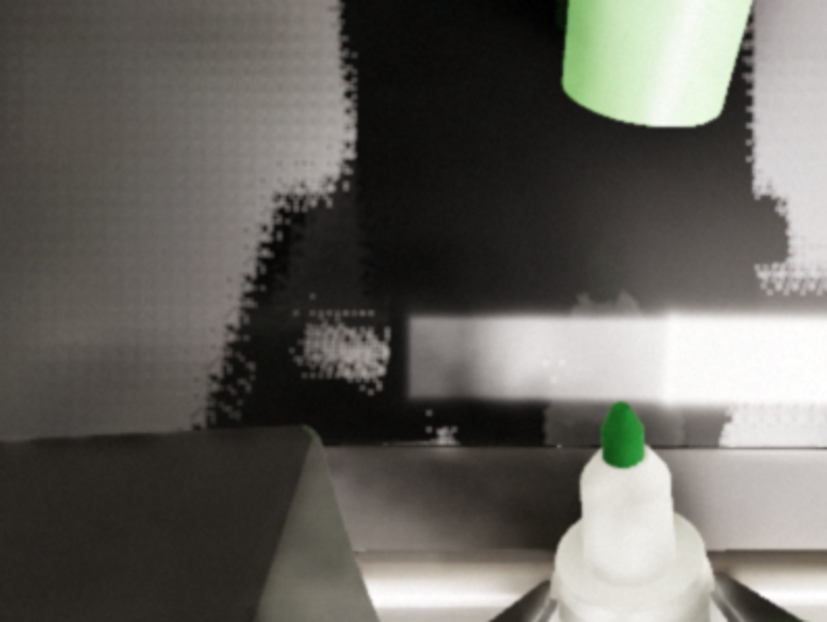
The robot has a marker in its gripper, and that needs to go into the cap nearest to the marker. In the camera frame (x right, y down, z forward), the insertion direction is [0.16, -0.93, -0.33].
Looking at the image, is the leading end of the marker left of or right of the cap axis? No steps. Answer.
right

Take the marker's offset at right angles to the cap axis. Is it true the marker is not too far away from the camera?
Yes

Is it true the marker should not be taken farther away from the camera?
No

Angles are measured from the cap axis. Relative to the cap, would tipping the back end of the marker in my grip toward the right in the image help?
No

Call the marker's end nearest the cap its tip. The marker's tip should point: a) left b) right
b

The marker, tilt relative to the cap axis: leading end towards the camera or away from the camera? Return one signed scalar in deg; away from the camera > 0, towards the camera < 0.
-5

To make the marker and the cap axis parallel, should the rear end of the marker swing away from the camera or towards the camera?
towards
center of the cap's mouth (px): (642, 94)
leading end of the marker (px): (620, 405)
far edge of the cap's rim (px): (647, 70)
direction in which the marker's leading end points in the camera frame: [-0.05, -0.92, -0.39]
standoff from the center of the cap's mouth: 30.6 mm
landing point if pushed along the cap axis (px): (672, 125)
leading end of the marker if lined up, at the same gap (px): (594, 364)
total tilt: 13°
